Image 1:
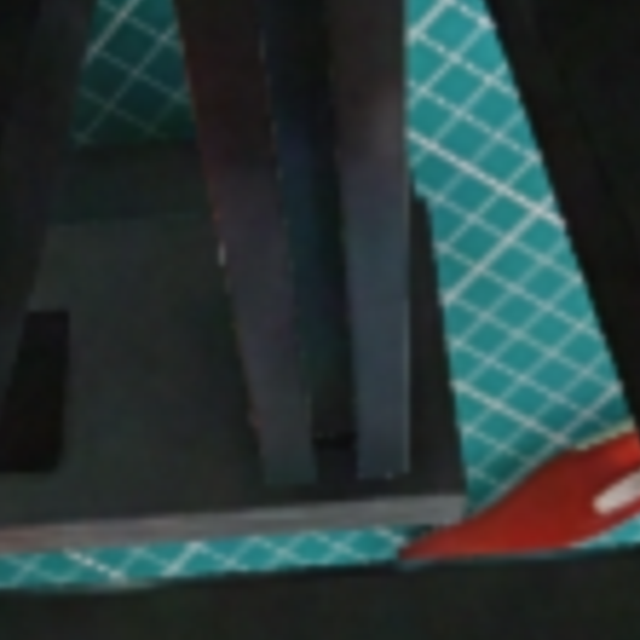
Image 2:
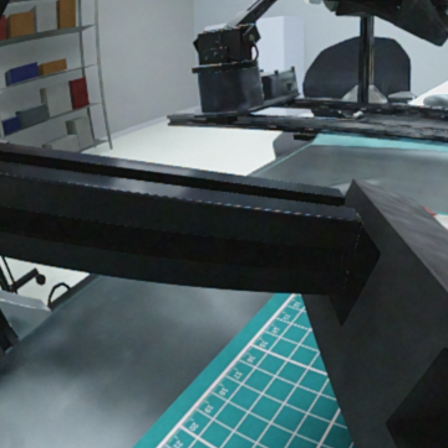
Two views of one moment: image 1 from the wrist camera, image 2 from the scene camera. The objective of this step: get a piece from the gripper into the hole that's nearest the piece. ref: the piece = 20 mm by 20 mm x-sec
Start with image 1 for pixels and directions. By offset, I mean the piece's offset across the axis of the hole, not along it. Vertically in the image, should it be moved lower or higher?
Higher

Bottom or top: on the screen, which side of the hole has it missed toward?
bottom

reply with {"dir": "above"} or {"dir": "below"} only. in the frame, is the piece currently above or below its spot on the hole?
{"dir": "below"}

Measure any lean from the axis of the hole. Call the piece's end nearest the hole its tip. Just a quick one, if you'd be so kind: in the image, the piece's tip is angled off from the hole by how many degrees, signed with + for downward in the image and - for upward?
+10°

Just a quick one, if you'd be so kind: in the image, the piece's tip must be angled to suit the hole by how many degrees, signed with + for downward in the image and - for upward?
-10°

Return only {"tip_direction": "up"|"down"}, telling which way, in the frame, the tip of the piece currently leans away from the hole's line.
{"tip_direction": "down"}

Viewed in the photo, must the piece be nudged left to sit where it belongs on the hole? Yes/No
Yes
